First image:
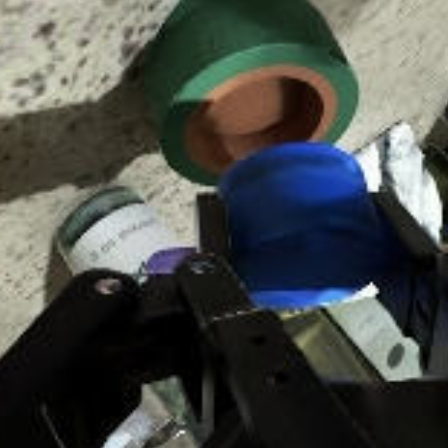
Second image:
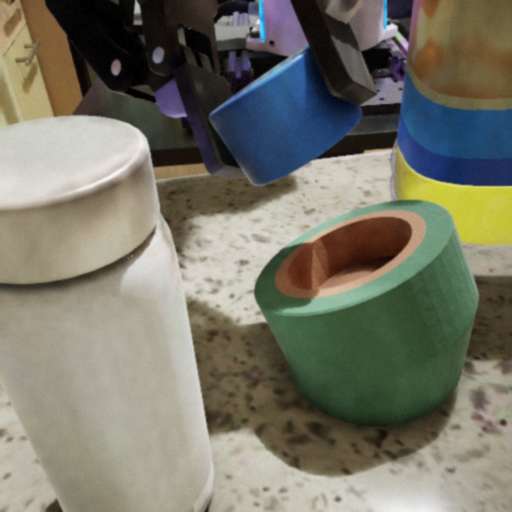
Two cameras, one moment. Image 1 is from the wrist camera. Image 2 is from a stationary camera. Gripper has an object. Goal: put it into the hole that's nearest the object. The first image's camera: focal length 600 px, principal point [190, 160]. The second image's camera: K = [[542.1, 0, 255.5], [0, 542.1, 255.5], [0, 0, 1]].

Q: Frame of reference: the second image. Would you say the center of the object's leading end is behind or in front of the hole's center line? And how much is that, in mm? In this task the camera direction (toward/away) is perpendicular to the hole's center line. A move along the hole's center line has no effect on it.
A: Behind, 11 mm
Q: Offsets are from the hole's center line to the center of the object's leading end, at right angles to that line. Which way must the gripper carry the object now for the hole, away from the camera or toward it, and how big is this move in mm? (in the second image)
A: Toward the camera, 11 mm.
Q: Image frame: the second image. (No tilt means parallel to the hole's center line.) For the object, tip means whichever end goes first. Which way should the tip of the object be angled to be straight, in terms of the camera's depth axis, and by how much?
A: Away from the camera, 2°
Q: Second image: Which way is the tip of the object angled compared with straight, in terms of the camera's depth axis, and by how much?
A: Toward the camera, 2°
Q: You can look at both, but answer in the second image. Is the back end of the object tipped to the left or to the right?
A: left
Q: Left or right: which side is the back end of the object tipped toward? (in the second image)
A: Left
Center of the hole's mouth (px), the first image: [260, 125]
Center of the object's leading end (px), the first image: [288, 188]
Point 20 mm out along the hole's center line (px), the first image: [278, 173]
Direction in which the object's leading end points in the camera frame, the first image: [-0.06, -0.78, 0.62]
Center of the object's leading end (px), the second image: [307, 150]
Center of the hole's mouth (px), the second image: [347, 250]
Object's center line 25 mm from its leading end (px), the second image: [264, 82]
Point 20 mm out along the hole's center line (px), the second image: [323, 197]
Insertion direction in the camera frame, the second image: [0.43, 0.83, 0.35]
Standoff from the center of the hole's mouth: 33 mm
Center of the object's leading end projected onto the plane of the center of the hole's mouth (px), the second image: [345, 237]
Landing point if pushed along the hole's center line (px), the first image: [255, 104]
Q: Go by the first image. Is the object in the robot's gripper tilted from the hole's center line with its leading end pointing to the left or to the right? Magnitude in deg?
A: Right, 8 degrees
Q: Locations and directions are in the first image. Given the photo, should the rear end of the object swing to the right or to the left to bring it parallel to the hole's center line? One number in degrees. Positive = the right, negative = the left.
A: 8
